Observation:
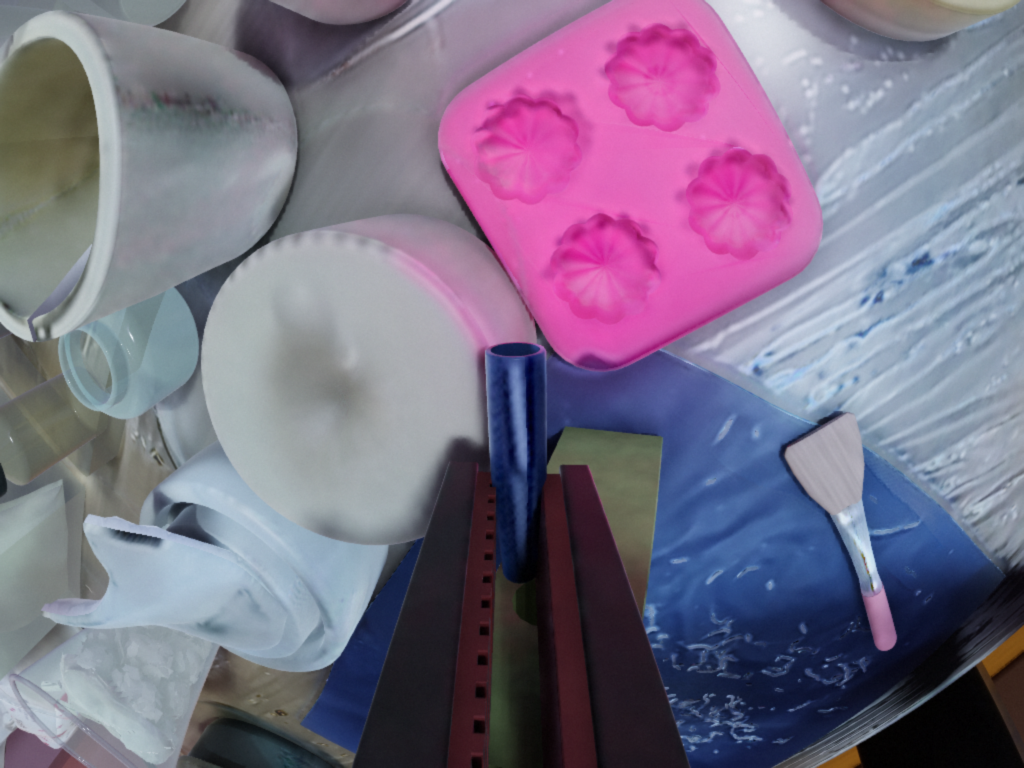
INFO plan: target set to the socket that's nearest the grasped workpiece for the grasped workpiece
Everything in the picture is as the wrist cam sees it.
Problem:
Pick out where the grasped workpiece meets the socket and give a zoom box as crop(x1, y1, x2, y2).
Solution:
crop(390, 360, 690, 660)
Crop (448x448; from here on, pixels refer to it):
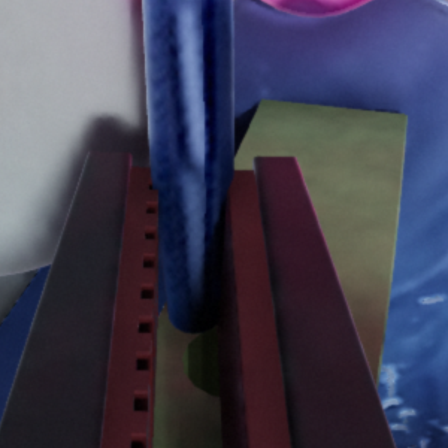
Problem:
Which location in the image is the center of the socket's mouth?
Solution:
(236, 360)
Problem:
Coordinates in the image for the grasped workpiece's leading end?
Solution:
(195, 322)
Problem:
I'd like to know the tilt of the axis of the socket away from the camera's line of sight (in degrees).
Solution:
45°
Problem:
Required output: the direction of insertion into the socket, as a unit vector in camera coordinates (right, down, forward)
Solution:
[0.02, 0.93, 0.37]
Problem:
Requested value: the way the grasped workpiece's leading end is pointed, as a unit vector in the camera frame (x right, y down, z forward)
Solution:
[0.03, 0.94, 0.33]
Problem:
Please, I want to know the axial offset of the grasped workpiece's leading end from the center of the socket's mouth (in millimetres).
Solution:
8.7 mm
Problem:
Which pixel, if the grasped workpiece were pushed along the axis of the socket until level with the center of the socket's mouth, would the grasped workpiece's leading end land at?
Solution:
(196, 373)
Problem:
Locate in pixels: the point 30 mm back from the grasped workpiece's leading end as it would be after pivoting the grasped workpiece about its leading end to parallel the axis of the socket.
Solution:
(193, 90)
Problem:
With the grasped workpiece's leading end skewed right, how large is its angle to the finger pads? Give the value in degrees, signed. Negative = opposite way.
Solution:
3
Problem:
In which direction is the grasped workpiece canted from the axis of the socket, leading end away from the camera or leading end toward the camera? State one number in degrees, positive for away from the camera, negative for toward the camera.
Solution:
-3
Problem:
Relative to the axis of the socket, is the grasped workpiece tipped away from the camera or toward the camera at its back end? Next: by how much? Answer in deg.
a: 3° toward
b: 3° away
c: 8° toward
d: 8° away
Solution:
b
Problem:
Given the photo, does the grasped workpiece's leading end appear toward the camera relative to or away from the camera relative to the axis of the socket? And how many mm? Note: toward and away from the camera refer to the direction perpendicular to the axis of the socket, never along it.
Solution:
Toward, 2.3 mm
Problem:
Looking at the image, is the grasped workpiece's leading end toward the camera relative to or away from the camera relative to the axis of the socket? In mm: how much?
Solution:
Toward, 2.3 mm
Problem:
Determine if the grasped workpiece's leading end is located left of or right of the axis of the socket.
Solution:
Left
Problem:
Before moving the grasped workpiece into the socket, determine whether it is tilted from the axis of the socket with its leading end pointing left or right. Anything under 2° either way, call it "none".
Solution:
none
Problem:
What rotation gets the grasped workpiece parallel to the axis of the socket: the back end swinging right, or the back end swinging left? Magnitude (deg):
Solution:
Right, 1°
